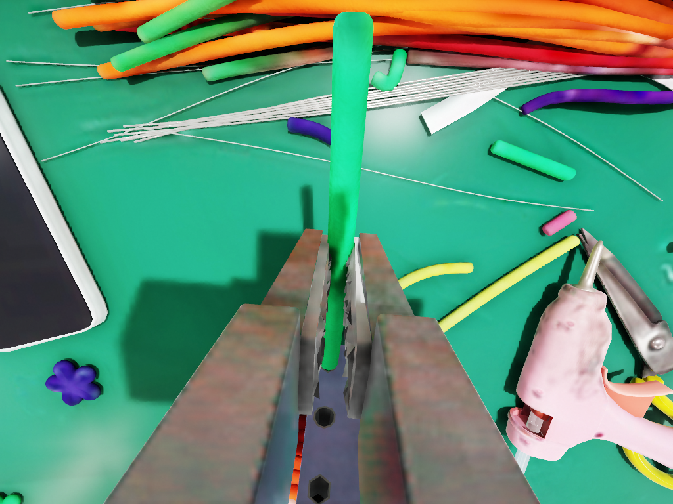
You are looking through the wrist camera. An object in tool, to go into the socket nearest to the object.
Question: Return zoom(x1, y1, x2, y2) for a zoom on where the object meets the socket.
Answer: zoom(240, 290, 410, 460)
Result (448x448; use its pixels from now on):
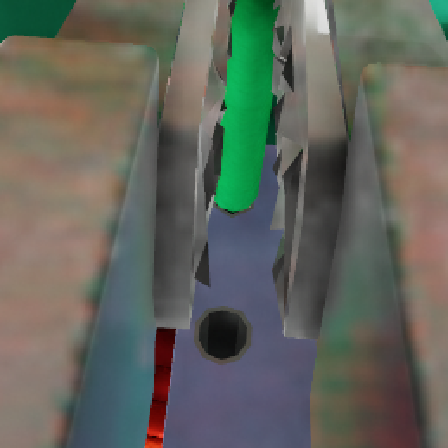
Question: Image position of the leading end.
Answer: x=234, y=194
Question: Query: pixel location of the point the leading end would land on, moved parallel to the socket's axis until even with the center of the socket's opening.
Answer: x=222, y=319
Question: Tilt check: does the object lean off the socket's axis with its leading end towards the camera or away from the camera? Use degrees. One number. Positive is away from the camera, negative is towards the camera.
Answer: 0
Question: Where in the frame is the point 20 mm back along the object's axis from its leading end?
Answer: x=241, y=95
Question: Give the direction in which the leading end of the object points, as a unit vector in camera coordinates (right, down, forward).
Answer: [-0.06, 0.80, 0.59]
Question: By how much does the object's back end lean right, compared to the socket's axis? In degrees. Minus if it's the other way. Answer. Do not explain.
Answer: -1
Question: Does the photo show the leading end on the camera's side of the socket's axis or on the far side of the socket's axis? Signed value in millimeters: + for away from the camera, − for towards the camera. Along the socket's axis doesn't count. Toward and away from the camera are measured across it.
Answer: +2
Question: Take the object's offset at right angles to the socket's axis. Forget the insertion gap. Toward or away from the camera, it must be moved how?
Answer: Toward the camera
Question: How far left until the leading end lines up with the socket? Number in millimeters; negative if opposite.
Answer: 0
